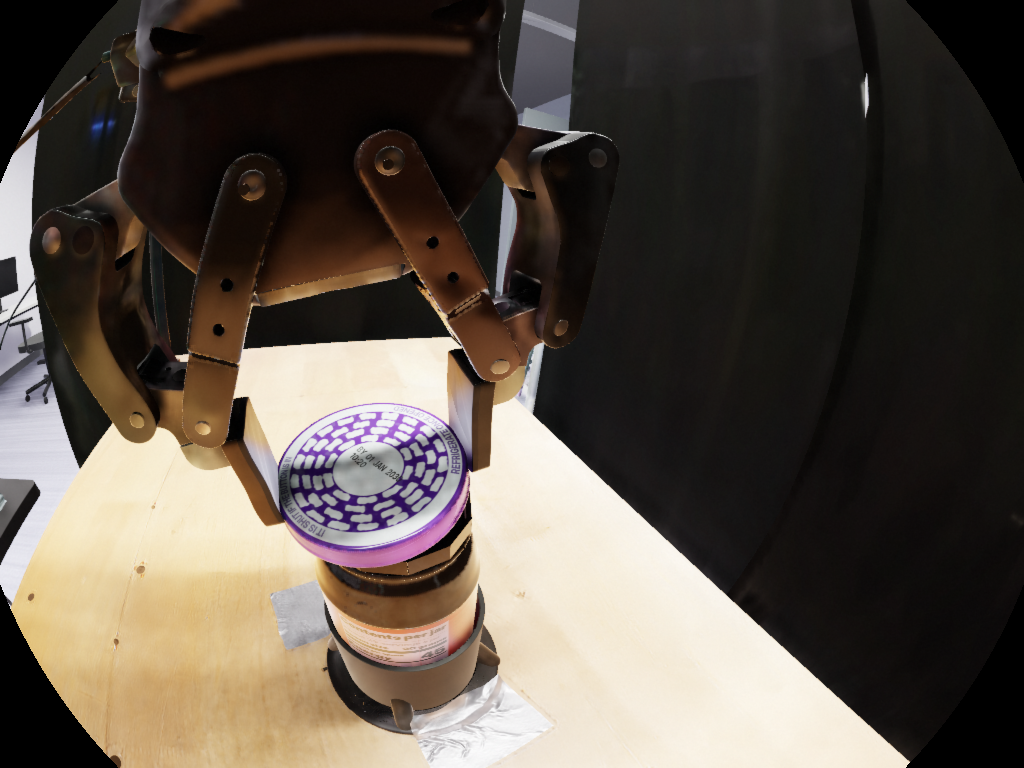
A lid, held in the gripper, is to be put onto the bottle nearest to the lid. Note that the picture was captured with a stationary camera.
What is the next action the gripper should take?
Tilt the lid's top 7 degrees right and 10 degrees away from the camera, pivoting on its leading end. Move the lid 0.7 cm right and 0.4 cm away from the camera. Then push it straight on.
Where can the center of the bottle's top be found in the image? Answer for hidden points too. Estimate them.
(392, 500)
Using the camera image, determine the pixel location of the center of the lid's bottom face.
(372, 481)
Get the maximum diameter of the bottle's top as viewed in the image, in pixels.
158 px
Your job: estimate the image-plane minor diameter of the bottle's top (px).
107 px
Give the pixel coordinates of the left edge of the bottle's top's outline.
(313, 504)
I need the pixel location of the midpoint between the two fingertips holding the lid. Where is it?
(374, 489)
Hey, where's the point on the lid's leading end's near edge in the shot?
(382, 567)
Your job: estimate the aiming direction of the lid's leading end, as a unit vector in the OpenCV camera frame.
[-0.06, 0.82, 0.57]
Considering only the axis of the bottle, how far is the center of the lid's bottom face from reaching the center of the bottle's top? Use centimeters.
1.3 cm
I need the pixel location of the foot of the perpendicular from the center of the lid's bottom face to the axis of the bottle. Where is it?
(390, 472)
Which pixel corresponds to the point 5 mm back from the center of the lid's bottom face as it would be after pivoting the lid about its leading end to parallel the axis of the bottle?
(370, 469)
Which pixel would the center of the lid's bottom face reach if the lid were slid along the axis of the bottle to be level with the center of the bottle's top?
(375, 509)
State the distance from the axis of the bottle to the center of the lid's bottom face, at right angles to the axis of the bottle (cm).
0.8 cm
